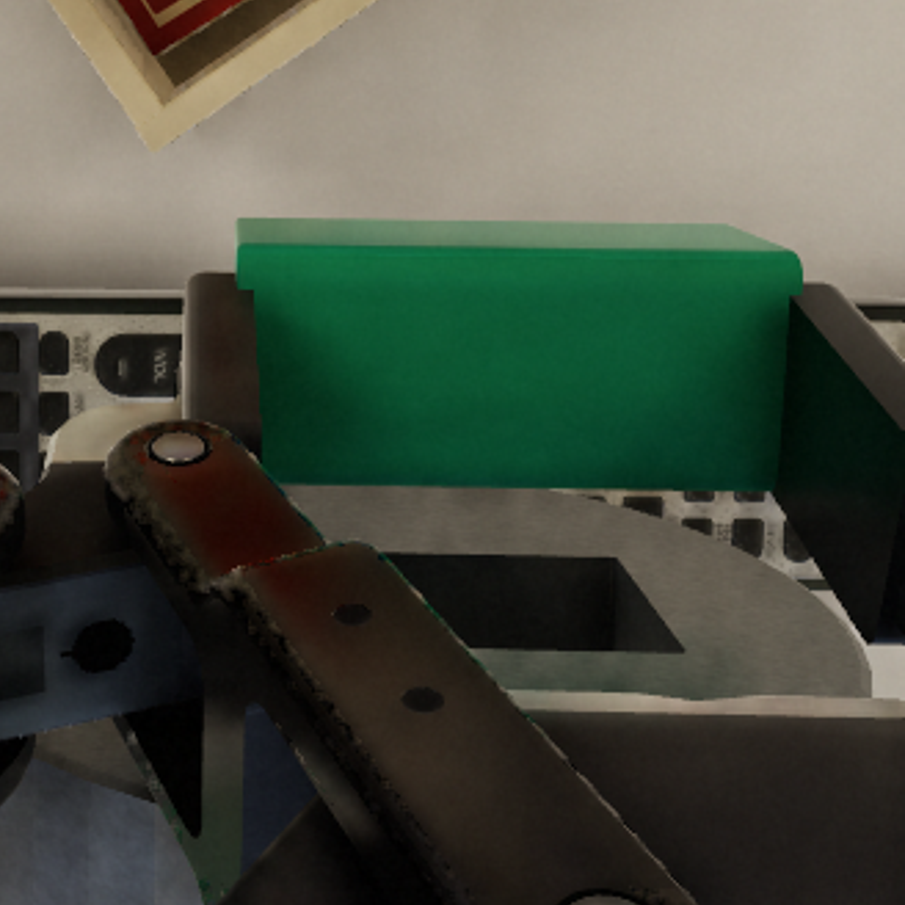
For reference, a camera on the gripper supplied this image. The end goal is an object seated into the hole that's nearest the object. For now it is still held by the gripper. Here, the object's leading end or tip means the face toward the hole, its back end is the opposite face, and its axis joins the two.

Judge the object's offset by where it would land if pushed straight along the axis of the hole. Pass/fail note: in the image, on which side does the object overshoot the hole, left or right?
Right
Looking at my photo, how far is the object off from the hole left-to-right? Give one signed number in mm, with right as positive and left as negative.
+13 mm
